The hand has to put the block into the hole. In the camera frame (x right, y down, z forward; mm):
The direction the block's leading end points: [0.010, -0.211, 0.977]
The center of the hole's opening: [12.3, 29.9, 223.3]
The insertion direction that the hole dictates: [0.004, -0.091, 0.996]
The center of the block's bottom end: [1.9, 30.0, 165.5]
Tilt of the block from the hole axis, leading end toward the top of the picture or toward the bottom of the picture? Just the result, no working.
up

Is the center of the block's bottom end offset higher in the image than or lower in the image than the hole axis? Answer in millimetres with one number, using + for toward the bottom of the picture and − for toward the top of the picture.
-5.2

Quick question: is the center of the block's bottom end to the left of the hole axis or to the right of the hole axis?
left
